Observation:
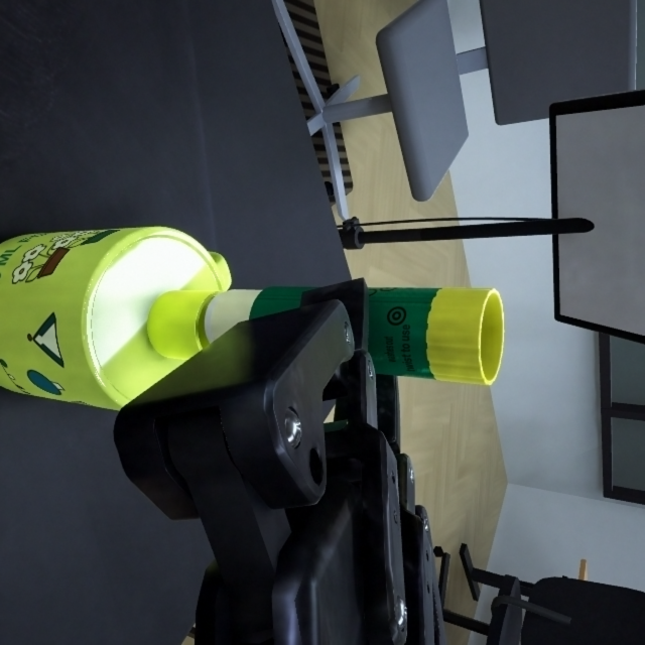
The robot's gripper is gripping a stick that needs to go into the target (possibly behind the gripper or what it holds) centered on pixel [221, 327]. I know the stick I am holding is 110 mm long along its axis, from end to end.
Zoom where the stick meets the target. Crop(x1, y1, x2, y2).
crop(190, 190, 510, 510)
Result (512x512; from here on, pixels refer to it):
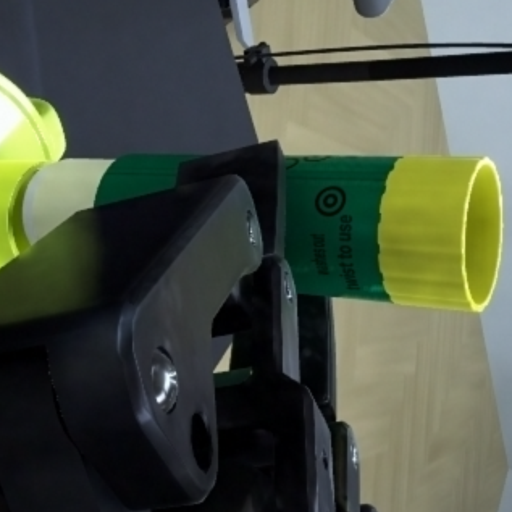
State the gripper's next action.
Move the stick 2.2 mm down in the image and 1.6 mm away from the camera. Then guide it straight in.
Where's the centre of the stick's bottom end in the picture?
(54, 210)
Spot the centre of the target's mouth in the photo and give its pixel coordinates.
(49, 219)
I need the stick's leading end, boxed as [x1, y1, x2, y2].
[20, 163, 85, 258]
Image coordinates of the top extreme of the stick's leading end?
(57, 163)
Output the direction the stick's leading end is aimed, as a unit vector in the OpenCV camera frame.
[-0.85, -0.04, 0.52]
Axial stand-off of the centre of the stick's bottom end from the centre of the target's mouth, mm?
2.9 mm
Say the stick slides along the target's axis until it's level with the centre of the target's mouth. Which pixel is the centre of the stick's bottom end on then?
(46, 210)
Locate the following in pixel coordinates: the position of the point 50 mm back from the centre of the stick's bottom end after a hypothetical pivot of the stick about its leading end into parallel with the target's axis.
(219, 218)
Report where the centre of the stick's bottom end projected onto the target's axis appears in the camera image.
(58, 219)
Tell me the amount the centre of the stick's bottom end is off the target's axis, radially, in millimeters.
2.7 mm
